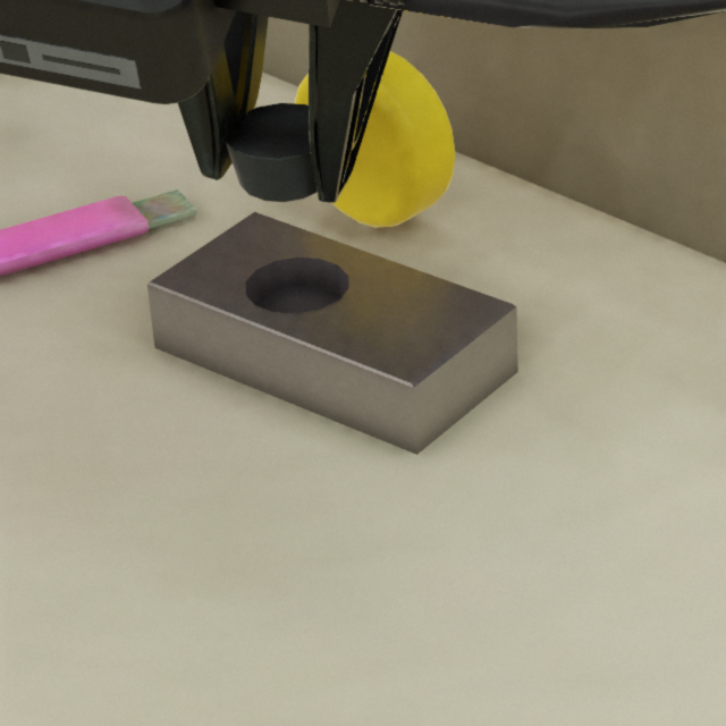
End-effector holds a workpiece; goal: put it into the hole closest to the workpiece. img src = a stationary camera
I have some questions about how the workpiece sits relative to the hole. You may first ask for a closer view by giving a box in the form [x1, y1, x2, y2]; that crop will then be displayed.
[60, 100, 390, 430]
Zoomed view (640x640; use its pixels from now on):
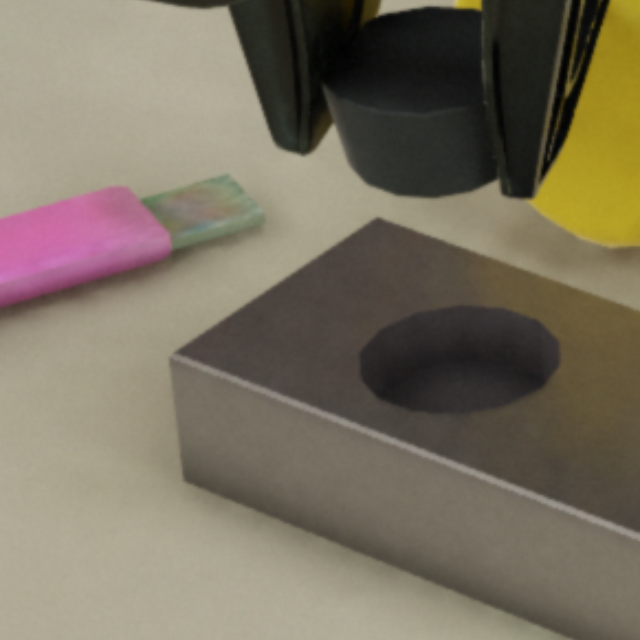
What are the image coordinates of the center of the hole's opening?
[459, 358]
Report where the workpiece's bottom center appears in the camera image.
[436, 157]
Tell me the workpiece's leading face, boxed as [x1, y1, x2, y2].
[348, 112, 524, 203]
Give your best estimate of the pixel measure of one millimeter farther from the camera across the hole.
4.9
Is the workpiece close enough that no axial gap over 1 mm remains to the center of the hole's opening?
no
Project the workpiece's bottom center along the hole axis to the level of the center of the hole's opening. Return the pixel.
[450, 336]
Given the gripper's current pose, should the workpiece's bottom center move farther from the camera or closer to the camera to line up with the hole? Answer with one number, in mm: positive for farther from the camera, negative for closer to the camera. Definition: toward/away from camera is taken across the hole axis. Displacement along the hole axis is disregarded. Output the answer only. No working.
-5
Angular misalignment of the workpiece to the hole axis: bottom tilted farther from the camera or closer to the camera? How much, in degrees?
1 deg farther
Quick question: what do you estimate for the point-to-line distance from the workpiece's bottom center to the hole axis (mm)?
5
